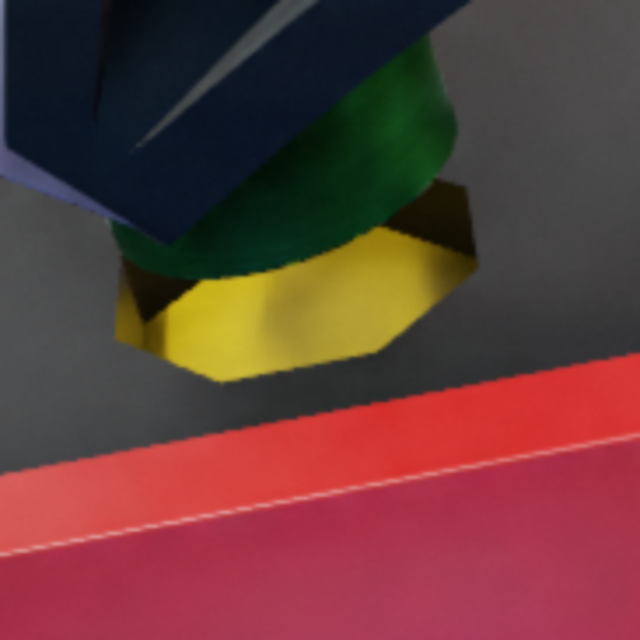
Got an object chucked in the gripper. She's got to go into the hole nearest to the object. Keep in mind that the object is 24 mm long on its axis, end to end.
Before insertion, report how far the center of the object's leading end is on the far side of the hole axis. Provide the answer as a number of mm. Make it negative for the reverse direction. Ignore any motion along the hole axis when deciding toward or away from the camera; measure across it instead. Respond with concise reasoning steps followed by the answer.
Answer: Leading end at [285, 178], hole at [294, 262]
Gap along the axis ≈ 11.3 mm
Pushed straight in, it lands at [324, 327]
Its miss has a component of 70.2 px closer to the camera
Scale that way ≈ 8.4 px/mm
Offset = 70.2 / 8.4 = 8.4 mm
Final answer: -8.4
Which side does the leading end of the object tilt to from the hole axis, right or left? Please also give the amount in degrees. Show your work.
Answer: Leading end at [285, 178]
10 mm back along its center line: [230, 33]
If it were straight, that would be at [247, 32]
The difference has a component of 16.8 px left
At about 17.17 px/mm, that's 16.8 / 17.17 = 1.0 mm
Its rear end leans asin(1.0 / 10) = 6° that way, so its leading end points right
Final answer: Right, 6 degrees
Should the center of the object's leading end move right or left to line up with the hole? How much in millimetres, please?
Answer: Left, 0.8 mm
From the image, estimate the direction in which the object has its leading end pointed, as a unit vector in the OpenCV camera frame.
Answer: [0.29, 0.76, 0.58]
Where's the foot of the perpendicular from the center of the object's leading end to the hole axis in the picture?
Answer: [255, 116]
